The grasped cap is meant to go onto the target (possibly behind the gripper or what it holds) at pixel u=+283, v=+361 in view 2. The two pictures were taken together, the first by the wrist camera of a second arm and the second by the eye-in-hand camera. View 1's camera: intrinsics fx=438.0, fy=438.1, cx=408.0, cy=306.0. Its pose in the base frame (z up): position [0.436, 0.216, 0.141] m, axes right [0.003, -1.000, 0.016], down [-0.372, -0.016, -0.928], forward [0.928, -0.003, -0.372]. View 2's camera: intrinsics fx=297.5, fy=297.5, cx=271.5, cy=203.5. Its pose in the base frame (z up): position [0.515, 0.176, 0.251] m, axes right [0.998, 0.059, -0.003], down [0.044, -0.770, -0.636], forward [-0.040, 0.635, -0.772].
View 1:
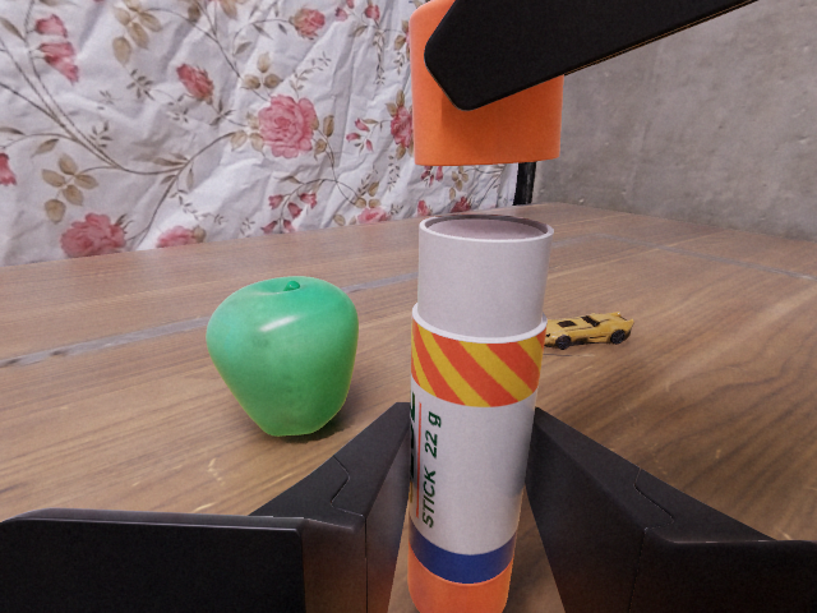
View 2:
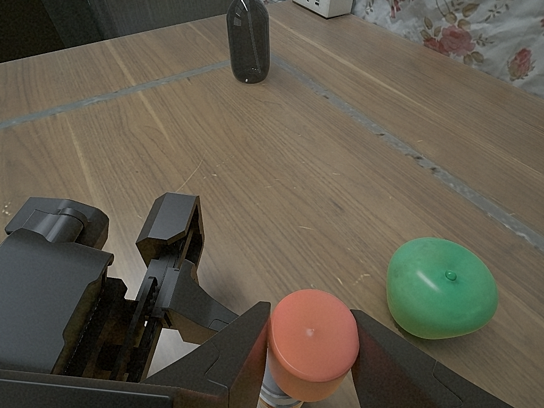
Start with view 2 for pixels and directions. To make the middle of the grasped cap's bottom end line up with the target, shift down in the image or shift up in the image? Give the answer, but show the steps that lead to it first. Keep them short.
Leading end at (306, 356), target at (283, 361)
Gap along the axis ≈ 11.0 mm
Pushed straight on, it lands at (303, 363)
Its miss has a component of 2.1 px down in the image
Scale that way ≈ 2.9 px/mm
Offset = 2.1 / 2.9 = 0.7 mm
Answer: Up
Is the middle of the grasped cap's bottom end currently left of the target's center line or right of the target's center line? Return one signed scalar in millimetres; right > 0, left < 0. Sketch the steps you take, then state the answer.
Leading end at (306, 356), target at (283, 361)
Gap along the axis ≈ 11.0 mm
Pushed straight on, it lands at (303, 363)
Its miss has a component of 20.1 px right
Scale that way ≈ 2.61 px/mm
Offset = 20.1 / 2.61 = 7.7 mm
Answer: 7.7
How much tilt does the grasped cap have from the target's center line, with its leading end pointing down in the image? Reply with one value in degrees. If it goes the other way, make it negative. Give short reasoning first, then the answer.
Leading end at (306, 356)
20 mm back along its center line: (312, 335)
If it were straight, that would be at (312, 340)
The difference has a component of 5.0 px up in the image
At about 3.49 px/mm, that's 5.0 / 3.49 = 1.4 mm
Its tail end leans asin(1.4 / 20) = 4° that way, so its leading end points down in the image
Answer: 4
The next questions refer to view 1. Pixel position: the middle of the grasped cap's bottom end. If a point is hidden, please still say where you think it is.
(484, 160)
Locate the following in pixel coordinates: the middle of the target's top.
(485, 224)
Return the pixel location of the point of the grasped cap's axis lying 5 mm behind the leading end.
(485, 132)
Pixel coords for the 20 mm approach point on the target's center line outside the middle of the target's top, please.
(494, 107)
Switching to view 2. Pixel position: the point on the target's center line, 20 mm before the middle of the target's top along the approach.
(285, 347)
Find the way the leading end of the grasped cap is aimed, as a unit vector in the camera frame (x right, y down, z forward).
[-0.01, 0.69, 0.72]
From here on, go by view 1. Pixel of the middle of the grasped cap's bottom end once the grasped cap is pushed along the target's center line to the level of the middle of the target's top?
(480, 217)
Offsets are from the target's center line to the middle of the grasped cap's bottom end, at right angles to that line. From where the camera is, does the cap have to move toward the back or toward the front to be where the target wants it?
front
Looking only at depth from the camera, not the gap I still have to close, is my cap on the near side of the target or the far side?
It's on the far side.
